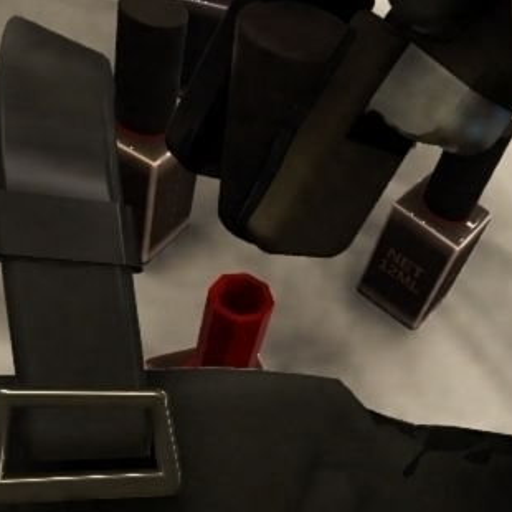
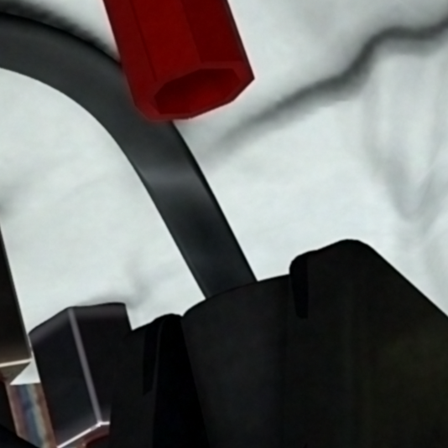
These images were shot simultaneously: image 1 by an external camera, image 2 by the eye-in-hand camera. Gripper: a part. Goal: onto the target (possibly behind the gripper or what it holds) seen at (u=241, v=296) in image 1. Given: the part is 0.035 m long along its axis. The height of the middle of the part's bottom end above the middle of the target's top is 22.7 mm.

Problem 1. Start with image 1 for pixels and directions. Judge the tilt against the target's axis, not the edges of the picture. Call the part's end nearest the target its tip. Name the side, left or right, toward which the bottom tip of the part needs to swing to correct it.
left

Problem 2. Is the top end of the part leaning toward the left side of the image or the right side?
Left side

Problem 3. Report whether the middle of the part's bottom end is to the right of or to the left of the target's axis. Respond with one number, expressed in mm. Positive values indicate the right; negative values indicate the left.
1

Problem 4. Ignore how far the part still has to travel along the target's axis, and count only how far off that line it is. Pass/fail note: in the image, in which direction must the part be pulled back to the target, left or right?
Left

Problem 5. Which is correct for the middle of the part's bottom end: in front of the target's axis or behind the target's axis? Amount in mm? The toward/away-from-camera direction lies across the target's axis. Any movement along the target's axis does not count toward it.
0 mm
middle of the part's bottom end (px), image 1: [267, 215]
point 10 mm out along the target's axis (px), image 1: [250, 262]
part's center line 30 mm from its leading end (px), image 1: [293, 58]
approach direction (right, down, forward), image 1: [-0.35, 0.62, 0.71]
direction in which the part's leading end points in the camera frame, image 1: [-0.28, 0.67, 0.69]
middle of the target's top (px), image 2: [195, 92]
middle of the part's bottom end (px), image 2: [267, 296]
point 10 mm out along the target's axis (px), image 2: [224, 179]
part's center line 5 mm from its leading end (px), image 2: [280, 348]
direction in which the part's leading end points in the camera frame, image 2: [-0.23, -0.91, 0.33]
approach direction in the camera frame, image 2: [-0.29, -0.87, 0.39]
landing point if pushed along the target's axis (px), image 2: [198, 88]
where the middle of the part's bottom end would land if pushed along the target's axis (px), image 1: [245, 298]
